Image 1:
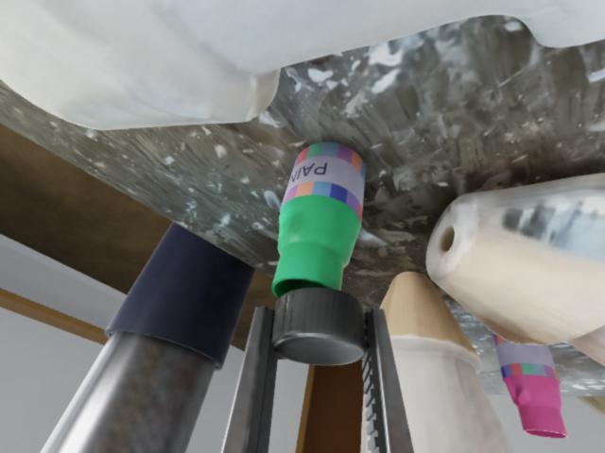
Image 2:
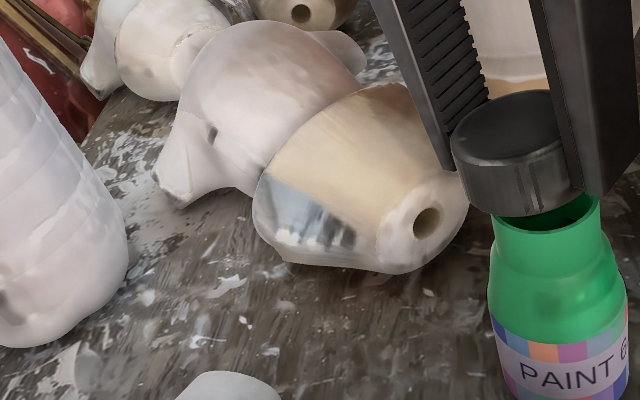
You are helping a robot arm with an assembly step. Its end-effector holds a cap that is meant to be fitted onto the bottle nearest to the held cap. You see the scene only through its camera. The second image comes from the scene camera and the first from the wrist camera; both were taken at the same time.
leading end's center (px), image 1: (319, 308)
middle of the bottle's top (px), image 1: (305, 295)
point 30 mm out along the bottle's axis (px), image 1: (289, 375)
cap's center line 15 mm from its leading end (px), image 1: (318, 346)
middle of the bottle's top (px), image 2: (542, 197)
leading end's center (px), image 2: (528, 175)
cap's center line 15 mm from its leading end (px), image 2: (516, 130)
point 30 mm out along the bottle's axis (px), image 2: (530, 104)
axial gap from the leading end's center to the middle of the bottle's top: 2.8 mm
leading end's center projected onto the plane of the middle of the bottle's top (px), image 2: (529, 182)
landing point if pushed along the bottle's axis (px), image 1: (320, 301)
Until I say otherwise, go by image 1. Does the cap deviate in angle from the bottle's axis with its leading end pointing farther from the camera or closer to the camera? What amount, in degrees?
farther, 1°
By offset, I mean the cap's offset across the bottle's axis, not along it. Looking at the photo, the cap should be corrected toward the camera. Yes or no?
Yes
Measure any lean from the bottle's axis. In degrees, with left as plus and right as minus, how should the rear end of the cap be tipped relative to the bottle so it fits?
+6°
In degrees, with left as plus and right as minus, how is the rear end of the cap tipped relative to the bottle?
-6°
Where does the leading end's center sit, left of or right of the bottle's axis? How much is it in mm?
right, 6.7 mm
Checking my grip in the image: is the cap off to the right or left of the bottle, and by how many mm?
Right, 6.7 mm
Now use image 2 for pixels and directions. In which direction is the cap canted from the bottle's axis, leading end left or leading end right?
right
